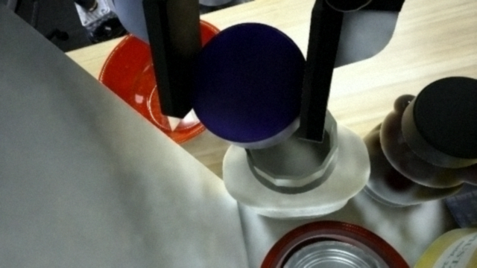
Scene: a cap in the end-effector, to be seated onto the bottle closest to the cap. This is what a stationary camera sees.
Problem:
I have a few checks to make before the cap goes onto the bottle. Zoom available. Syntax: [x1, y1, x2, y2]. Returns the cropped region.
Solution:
[160, 10, 390, 240]
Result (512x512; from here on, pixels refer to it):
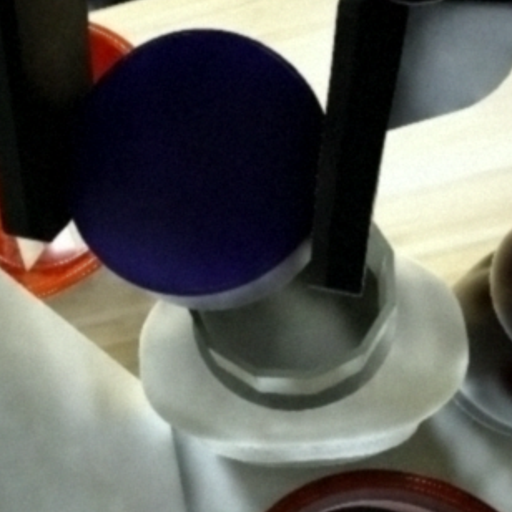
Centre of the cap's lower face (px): (211, 189)
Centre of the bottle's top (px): (286, 276)
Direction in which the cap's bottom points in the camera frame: [0.24, 0.13, 0.96]
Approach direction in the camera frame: [0.19, 0.34, 0.92]
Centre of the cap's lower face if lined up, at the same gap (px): (284, 259)
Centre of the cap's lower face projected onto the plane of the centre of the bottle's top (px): (217, 208)
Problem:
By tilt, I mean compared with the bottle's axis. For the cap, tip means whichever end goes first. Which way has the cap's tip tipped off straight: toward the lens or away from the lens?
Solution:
Away from the lens, by 11°.
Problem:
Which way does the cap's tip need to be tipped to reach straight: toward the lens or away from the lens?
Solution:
Toward the lens, by 11°.
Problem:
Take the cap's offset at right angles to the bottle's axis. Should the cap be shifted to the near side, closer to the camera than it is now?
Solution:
Yes
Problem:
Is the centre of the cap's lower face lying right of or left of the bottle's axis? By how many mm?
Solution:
9 mm left
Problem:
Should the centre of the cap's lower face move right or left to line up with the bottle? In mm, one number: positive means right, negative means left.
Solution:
9
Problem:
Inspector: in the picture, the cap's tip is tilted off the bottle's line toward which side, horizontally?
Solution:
Right
